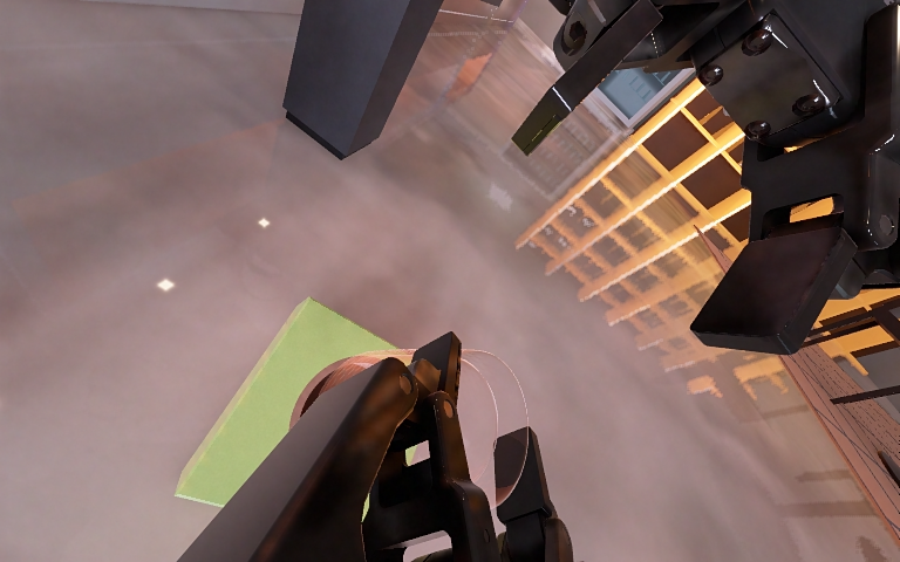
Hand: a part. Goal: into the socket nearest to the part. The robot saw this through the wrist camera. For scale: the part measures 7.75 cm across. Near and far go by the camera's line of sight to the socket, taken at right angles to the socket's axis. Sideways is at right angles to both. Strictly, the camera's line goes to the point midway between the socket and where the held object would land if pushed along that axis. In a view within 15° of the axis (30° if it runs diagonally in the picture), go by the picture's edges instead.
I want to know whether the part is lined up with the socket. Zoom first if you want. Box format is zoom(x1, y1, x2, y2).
zoom(210, 240, 510, 540)
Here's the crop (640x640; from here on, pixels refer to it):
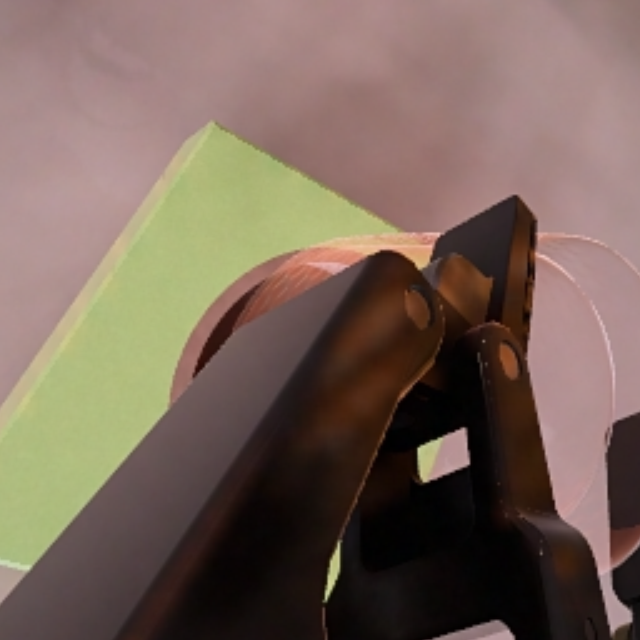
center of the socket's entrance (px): (315, 382)
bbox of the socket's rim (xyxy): [187, 263, 418, 517]
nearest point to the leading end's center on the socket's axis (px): (358, 399)
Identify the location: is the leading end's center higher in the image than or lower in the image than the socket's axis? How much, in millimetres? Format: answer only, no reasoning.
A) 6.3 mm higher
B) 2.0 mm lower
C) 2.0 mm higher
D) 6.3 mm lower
A
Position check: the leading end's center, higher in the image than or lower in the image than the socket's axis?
higher
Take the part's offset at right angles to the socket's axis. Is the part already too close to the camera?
Yes
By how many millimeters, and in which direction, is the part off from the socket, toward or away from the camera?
5.2 mm toward the camera
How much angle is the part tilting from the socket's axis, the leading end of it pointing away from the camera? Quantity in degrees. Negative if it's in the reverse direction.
-4.6
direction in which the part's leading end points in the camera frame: [-0.68, 0.26, 0.69]
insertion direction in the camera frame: [-0.59, 0.21, 0.78]
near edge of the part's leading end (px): (232, 326)
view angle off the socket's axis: 22.3°
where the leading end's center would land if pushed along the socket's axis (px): (310, 358)
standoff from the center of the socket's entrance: 35.5 mm
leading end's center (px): (352, 372)
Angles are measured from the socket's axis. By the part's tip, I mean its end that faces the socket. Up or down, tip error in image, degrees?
Down 5.7°
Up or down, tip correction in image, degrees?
Up 5.7°
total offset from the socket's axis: 8.1 mm
